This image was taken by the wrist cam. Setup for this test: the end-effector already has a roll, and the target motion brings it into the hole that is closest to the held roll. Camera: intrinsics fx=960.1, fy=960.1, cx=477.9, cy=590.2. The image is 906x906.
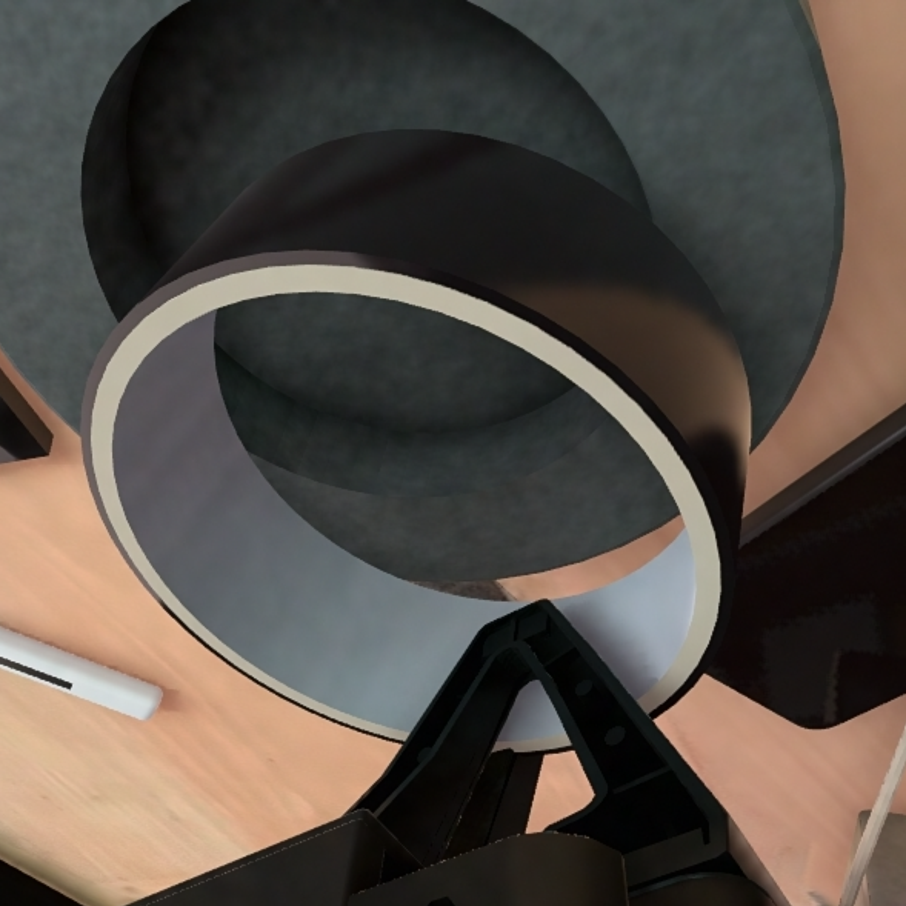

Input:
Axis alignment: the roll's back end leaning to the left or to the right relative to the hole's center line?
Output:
Left
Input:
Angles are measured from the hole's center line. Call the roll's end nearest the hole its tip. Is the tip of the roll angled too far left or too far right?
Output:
Too far right
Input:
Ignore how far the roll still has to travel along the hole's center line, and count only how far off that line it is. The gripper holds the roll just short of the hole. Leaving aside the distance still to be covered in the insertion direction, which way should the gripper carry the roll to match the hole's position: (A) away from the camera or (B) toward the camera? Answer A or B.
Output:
B
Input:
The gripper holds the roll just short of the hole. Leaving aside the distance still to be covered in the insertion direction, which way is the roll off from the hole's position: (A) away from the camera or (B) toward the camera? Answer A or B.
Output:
A
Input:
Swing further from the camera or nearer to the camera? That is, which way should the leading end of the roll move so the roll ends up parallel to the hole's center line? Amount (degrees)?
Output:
1° nearer
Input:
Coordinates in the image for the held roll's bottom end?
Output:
(455,423)
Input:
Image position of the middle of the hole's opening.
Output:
(368,292)
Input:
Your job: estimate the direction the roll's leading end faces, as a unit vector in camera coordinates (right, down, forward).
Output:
[0.25, -0.71, 0.65]
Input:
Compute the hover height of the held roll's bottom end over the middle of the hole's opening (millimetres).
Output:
14
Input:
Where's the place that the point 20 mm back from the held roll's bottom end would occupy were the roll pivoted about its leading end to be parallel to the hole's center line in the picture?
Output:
(434,519)
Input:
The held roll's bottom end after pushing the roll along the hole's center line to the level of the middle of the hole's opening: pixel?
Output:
(468,365)
